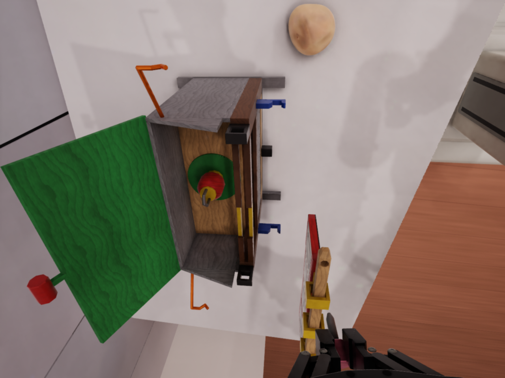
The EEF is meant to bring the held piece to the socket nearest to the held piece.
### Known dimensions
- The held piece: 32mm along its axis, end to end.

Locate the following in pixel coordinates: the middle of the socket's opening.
(324, 263)
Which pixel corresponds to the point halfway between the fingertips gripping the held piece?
(335, 341)
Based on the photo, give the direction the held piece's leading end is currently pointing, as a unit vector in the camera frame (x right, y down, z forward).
[-0.02, -0.66, 0.75]
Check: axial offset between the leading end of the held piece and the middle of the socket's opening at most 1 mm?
no
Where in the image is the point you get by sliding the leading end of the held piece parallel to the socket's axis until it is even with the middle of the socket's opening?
(323, 272)
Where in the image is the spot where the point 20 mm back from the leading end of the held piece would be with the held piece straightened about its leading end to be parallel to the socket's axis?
(332, 342)
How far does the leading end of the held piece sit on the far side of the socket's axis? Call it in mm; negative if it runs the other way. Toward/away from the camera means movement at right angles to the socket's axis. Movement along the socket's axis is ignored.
9.3
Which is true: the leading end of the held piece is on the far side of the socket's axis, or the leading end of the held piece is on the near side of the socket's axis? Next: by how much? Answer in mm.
far side, 9.3 mm
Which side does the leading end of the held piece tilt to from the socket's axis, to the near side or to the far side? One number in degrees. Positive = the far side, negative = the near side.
-9
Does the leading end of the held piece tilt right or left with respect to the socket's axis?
left
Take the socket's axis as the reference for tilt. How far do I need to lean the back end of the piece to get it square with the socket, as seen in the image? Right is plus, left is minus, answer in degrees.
-5°
